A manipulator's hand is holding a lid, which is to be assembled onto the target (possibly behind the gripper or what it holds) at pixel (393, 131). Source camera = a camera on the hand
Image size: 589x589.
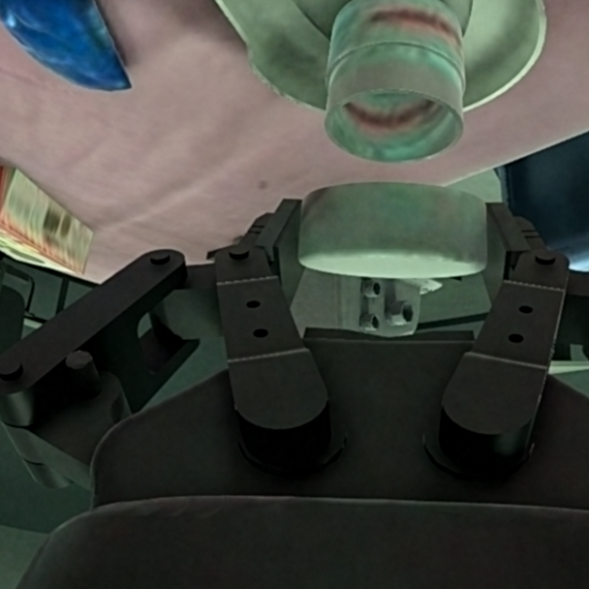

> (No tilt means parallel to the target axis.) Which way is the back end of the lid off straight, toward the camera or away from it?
Away from the camera, by 8.9°.

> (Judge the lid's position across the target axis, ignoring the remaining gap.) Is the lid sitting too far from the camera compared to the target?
Yes

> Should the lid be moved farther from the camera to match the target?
No

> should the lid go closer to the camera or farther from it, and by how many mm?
closer to the camera, 1.9 mm

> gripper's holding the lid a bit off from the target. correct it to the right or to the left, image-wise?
to the left
